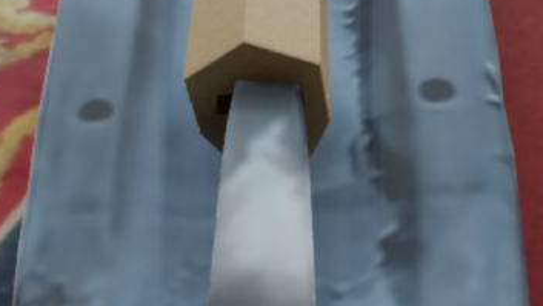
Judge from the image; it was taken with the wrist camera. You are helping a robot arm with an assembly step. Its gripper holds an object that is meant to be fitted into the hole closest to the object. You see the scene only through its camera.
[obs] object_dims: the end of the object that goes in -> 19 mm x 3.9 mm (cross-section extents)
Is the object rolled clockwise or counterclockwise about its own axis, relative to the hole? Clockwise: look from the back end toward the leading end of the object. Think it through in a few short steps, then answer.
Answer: Across its leading end, its midline runs from (234, 82) to (300, 88)
Matched to the hole, that would run from (235, 88) to (300, 82)
So it's rolled about 16° clockwise
=> clockwise
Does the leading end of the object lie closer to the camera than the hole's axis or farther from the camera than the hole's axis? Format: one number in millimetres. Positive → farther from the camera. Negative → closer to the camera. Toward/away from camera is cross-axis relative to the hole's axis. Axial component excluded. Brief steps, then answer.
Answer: Leading end at (267, 85), hole at (258, 101)
Gap along the axis ≈ 0.6 mm
Pushed straight in, it lands at (267, 83)
Its miss has a component of 17.6 px closer to the camera
Scale that way ≈ 3.17 px/mm
Offset = 17.6 / 3.17 = 5.6 mm
=> -5.6
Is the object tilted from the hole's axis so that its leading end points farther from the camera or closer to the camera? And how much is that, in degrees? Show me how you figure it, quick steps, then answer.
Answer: Leading end at (267, 85)
50 mm back along its center line: (261, 274)
If it were straight, that would be at (261, 261)
The difference has a component of 14.3 px farther from the camera
At about 3.09 px/mm, that's 14.3 / 3.09 = 4.6 mm
Its back end leans asin(4.6 / 50) = 5° that way, so its leading end points closer to the camera
=> 5 degrees closer
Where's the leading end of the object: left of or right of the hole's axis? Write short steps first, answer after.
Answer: Leading end at (267, 85), hole at (258, 101)
Gap along the axis ≈ 0.6 mm
Pushed straight in, it lands at (267, 83)
Its miss has a component of 8.9 px right
Scale that way ≈ 4.32 px/mm
Offset = 8.9 / 4.32 = 2.1 mm
=> right
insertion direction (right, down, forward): [0.02, -0.72, 0.69]
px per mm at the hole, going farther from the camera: 3.1
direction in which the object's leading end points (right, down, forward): [0.02, -0.78, 0.62]
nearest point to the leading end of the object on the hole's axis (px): (257, 103)
